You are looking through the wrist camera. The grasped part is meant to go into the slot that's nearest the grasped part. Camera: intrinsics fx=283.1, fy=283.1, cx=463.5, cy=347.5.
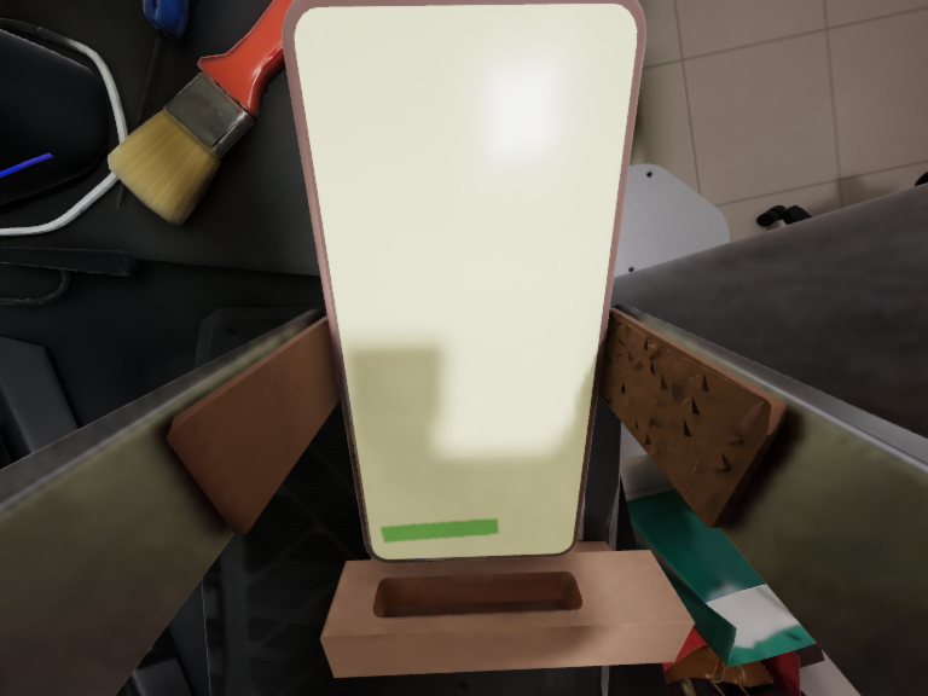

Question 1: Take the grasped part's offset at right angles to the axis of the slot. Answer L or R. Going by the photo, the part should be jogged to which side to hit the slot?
R
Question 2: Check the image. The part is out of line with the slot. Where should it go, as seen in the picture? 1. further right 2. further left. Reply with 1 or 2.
1
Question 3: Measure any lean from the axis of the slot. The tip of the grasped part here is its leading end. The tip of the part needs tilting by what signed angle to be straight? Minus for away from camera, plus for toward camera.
-5°
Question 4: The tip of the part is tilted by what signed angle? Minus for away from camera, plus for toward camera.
+5°
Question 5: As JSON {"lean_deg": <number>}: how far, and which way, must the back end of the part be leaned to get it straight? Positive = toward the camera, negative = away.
{"lean_deg": 5}
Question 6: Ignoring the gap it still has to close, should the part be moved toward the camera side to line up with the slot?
Yes
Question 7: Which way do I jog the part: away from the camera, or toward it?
toward
